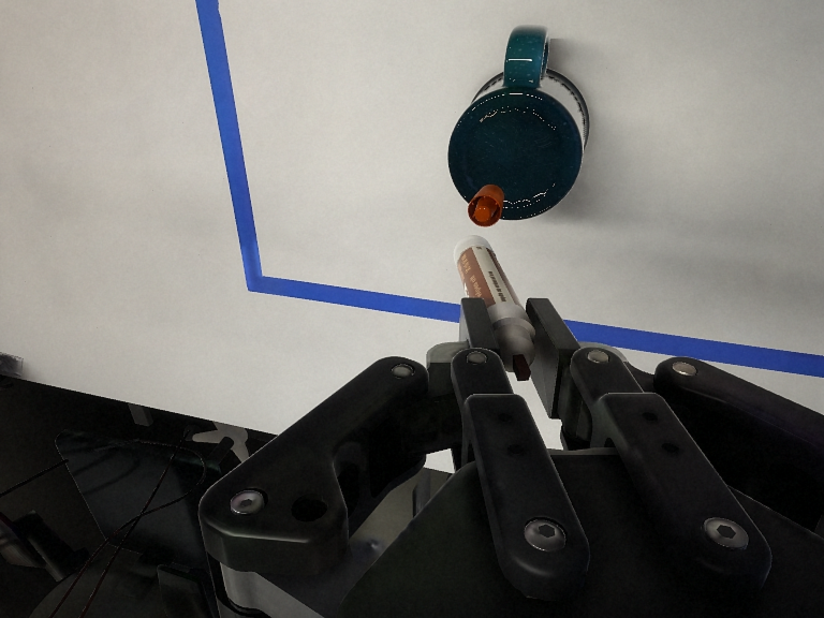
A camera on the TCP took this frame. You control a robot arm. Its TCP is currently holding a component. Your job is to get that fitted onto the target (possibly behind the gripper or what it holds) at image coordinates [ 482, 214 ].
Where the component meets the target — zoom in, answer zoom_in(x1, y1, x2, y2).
zoom_in(420, 190, 550, 320)
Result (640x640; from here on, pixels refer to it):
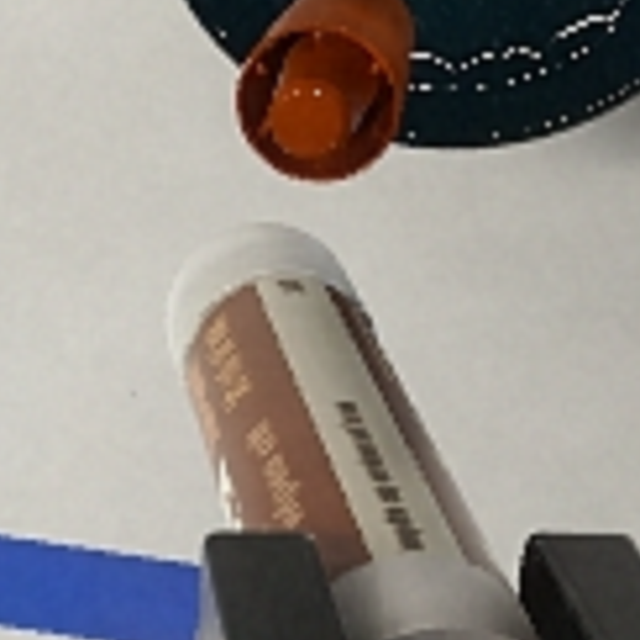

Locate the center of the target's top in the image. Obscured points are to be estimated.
x=308, y=123

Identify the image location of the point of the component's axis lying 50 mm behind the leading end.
x=338, y=503

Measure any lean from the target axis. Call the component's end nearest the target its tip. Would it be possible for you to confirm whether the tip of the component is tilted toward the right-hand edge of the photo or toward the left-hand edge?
It is tilted toward the left-hand edge.

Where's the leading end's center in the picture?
x=259, y=313

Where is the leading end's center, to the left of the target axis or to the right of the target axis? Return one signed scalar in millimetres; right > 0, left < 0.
3.2

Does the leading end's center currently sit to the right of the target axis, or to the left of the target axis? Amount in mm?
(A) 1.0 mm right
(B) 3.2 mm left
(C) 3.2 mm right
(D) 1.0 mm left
C

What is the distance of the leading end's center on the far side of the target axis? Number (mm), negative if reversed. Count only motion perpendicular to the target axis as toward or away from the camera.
4.2

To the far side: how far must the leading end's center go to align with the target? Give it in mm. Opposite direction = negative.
-4.2

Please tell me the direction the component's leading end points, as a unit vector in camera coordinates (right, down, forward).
[-0.02, -0.39, 0.92]

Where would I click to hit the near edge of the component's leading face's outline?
x=292, y=225

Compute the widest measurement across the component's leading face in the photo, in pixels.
190 px

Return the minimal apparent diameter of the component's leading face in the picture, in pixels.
178 px

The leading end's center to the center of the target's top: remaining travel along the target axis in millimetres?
37.3 mm

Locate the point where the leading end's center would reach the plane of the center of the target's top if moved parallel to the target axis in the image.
x=321, y=168

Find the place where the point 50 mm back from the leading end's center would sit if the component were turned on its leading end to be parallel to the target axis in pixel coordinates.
x=145, y=575

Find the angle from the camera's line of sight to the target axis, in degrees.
22°

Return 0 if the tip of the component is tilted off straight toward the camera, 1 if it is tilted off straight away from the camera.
1

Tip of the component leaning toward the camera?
No
